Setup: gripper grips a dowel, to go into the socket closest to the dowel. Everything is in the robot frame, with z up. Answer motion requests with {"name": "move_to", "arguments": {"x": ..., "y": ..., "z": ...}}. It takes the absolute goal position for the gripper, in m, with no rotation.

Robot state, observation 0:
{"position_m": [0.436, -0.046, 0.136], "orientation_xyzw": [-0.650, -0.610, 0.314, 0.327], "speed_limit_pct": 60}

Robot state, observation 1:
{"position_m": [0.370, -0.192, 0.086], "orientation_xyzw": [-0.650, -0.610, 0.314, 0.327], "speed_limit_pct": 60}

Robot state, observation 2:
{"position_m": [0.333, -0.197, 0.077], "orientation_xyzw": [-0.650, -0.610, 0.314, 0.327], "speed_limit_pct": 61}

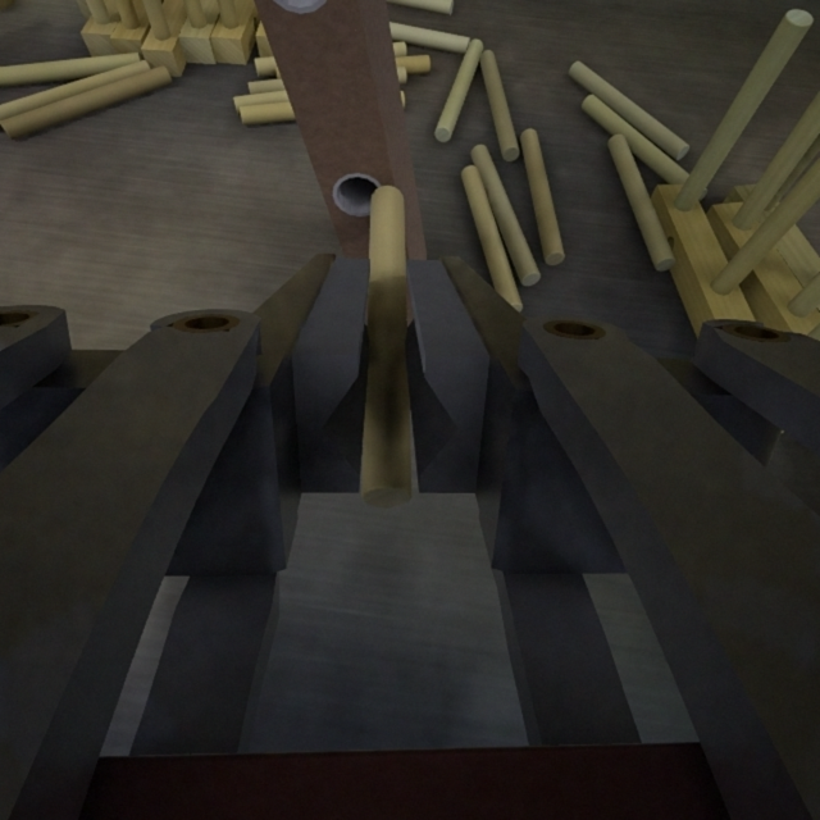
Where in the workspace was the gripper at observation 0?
[0.436, -0.046, 0.136]

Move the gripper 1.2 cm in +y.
{"name": "move_to", "arguments": {"x": 0.333, "y": -0.185, "z": 0.077}}

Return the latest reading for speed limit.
61%
